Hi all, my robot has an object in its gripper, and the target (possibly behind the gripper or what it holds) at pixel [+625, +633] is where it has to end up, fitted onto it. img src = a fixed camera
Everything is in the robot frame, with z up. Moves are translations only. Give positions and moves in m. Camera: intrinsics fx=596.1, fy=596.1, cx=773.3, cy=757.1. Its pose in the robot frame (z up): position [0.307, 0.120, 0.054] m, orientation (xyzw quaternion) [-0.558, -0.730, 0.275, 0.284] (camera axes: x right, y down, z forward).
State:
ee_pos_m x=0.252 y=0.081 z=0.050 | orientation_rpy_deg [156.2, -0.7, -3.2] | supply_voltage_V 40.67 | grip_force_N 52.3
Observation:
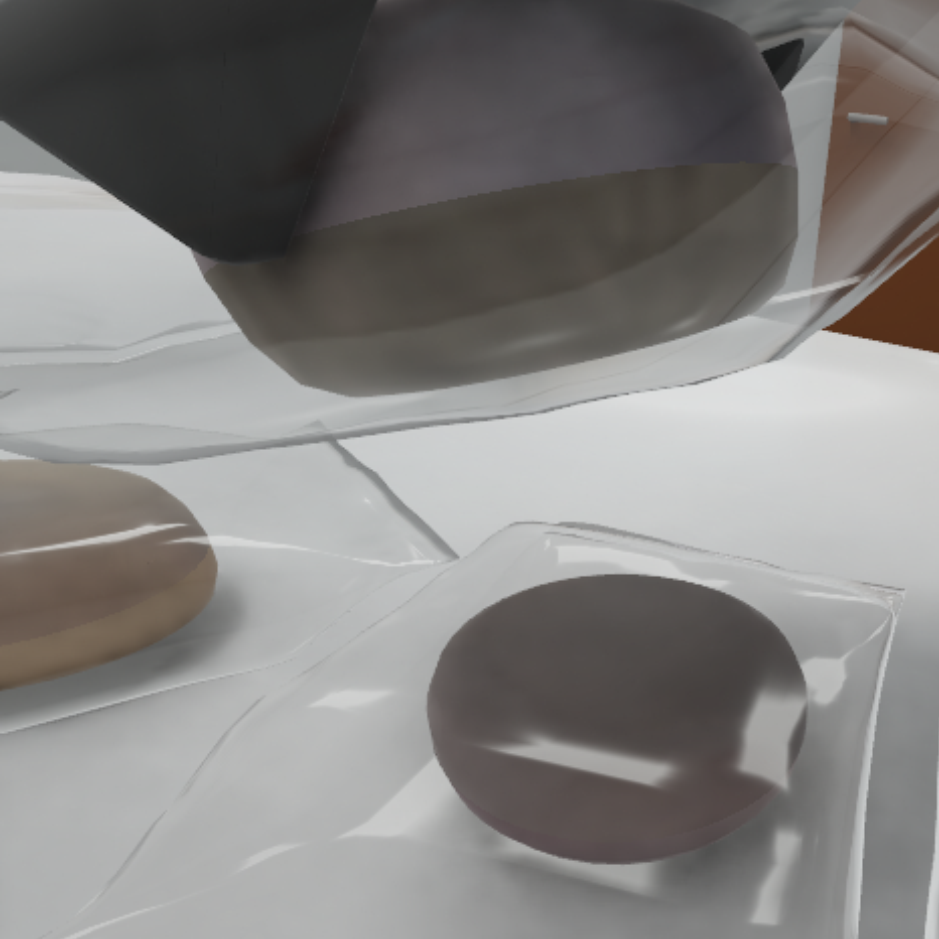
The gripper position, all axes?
x=0.252 y=0.081 z=0.050
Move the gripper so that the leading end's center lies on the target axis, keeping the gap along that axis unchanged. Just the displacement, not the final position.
x=0.003 y=0.006 z=0.000
